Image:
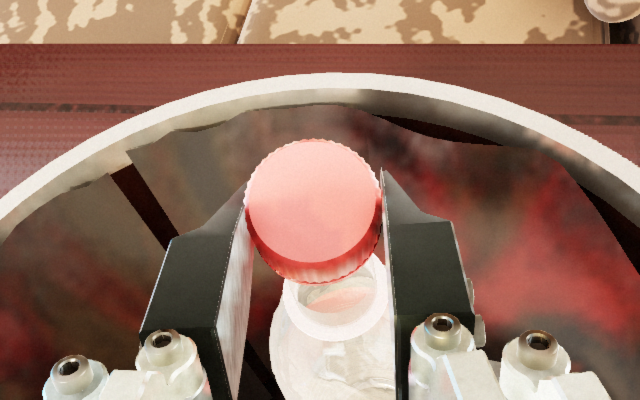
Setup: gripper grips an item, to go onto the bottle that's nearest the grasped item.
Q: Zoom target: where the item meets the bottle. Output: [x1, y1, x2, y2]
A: [180, 100, 480, 400]
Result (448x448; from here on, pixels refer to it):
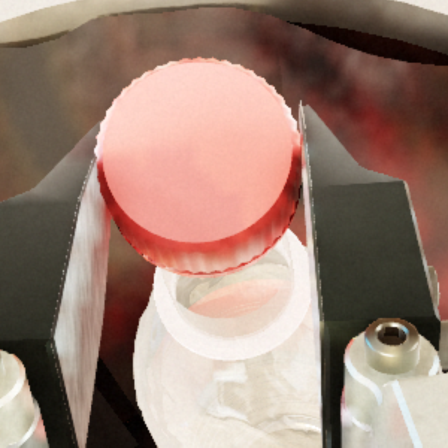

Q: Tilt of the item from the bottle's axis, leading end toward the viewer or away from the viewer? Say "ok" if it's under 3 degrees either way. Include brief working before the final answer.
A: If it were straight, the item would be seen about 32° from end-on
It's seen about 17° from end-on
Its top leans 32 - 17 = 15° toward the viewer, so its leading end points away from the viewer
Answer: away

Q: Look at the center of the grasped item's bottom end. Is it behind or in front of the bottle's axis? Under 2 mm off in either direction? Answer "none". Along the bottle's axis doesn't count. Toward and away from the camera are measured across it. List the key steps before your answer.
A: Leading end at (204, 184), bottle at (231, 280)
Gap along the axis ≈ 44.8 mm
Pushed straight on, it lands at (237, 297)
Its miss has a component of 17.4 px toward the viewer
Scale that way ≈ 4.55 px/mm
Offset = 17.4 / 4.55 = 3.8 mm
Answer: in front

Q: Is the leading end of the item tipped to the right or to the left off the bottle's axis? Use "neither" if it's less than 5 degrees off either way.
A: neither
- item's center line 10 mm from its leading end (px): (200, 165)
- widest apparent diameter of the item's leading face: 190 px
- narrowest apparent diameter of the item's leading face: 181 px
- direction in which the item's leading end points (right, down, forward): [0.06, 0.32, 0.95]
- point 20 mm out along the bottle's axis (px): (218, 235)
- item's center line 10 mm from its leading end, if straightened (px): (194, 150)
